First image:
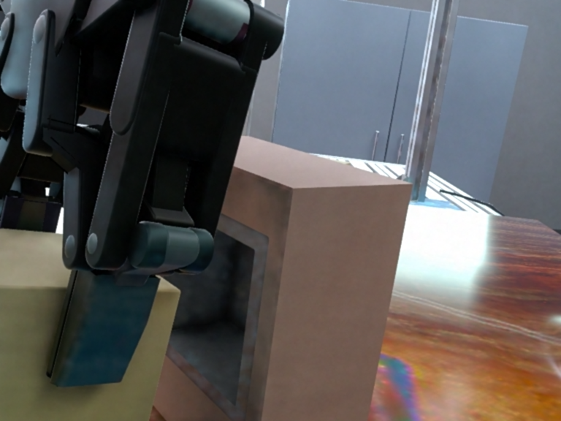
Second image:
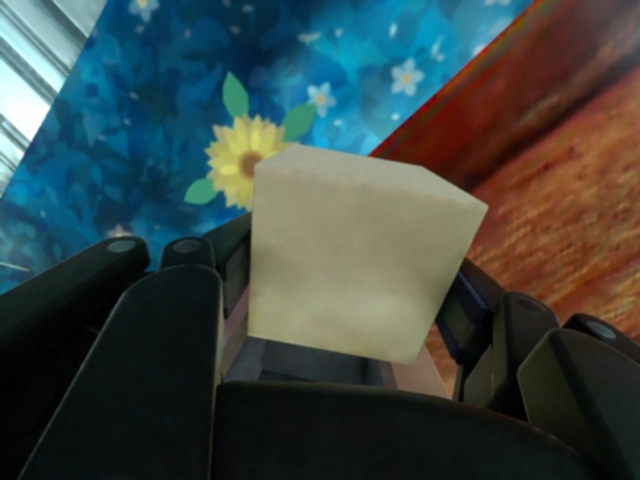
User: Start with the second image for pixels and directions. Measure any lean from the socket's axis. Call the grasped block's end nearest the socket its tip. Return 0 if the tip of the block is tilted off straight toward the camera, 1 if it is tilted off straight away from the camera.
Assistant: 1
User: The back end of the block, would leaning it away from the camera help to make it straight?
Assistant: Yes
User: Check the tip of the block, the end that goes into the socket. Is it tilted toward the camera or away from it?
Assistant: Away from it
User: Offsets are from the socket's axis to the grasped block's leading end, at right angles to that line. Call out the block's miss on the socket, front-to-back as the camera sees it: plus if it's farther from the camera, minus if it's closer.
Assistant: +11 mm
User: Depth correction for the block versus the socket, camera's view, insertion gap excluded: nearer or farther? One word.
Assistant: nearer
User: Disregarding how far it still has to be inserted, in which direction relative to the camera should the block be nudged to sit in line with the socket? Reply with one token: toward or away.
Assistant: toward
